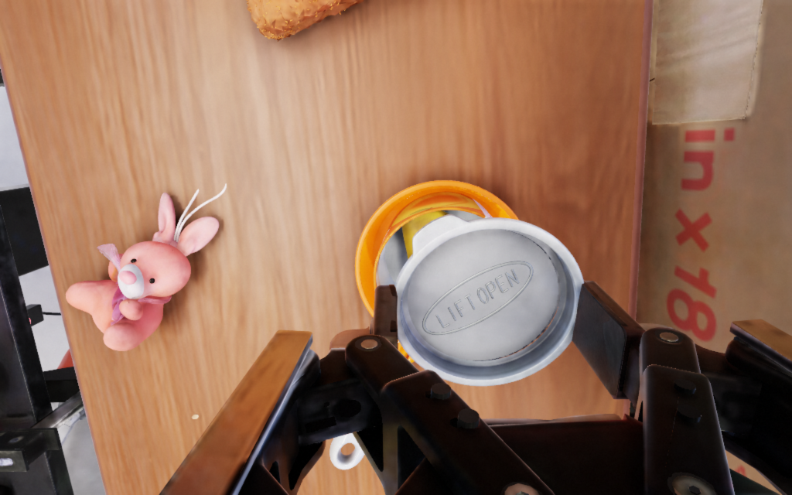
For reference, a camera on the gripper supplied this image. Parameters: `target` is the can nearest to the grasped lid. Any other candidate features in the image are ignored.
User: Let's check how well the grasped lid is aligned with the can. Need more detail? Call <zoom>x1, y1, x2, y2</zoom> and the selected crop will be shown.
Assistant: <zoom>330, 110, 630, 410</zoom>
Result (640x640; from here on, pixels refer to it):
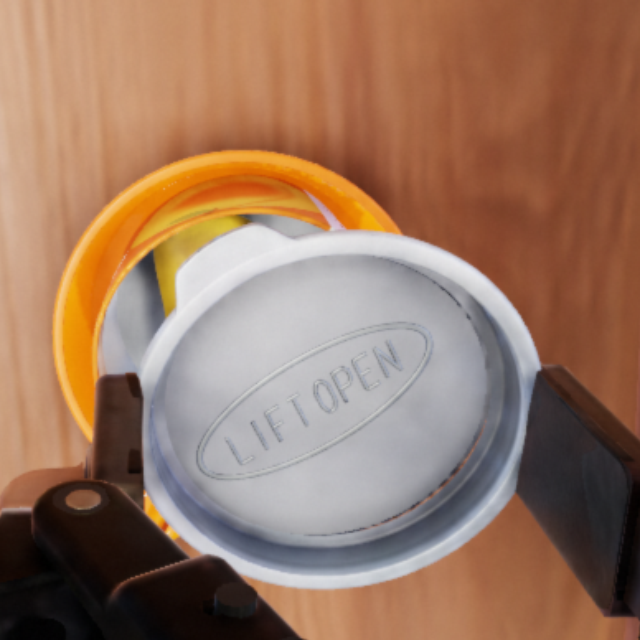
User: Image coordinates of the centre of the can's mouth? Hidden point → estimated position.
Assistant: [248, 361]
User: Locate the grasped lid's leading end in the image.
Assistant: [325, 399]
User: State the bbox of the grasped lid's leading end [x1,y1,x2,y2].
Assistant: [147, 232, 504, 543]
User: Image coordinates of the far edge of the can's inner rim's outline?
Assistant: [284, 497]
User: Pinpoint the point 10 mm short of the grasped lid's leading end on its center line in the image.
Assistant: [336, 430]
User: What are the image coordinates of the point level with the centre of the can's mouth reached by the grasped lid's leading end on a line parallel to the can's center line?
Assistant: [304, 340]
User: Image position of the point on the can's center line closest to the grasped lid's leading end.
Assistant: [258, 422]
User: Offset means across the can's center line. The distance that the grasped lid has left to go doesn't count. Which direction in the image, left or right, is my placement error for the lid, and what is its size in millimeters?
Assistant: Right, 11.9 mm
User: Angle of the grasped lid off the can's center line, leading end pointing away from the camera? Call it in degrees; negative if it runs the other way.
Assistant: -11
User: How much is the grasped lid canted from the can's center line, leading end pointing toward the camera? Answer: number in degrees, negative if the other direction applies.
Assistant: 11
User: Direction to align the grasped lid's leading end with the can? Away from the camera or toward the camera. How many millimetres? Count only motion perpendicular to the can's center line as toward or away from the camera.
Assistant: 1.3 mm away
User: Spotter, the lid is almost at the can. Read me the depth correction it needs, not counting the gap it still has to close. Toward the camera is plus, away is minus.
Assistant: -1.3 mm
